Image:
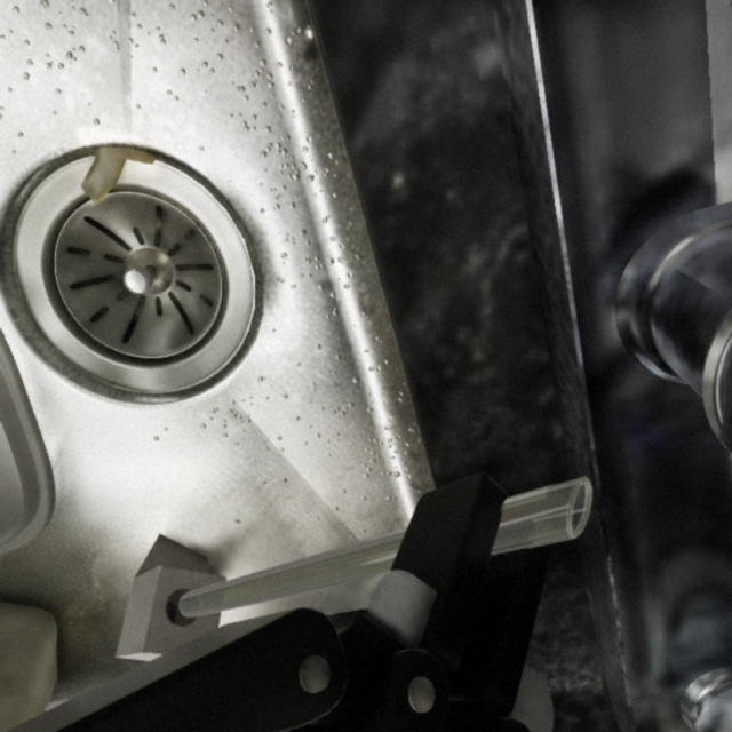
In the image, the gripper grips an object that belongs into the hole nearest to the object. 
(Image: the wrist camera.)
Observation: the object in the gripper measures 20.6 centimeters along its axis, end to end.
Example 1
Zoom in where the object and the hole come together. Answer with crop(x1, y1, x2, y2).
crop(120, 550, 240, 670)
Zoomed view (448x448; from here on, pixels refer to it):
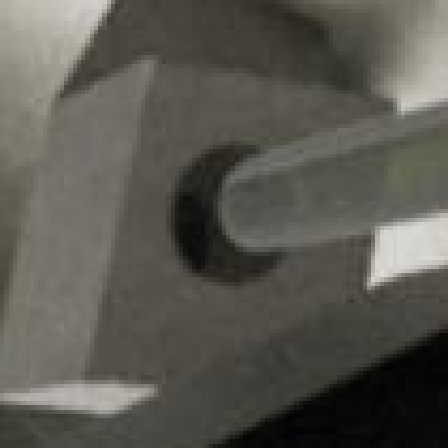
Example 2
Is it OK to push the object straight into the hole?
Yes. It's lined up and straight, so slide it straight in.
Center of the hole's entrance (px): (235, 213)
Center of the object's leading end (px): (261, 203)
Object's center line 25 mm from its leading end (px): (344, 182)
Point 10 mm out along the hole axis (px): (265, 204)
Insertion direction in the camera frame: [-0.56, 0.39, 0.73]
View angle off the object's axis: 20 degrees
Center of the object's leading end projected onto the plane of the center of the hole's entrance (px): (220, 216)
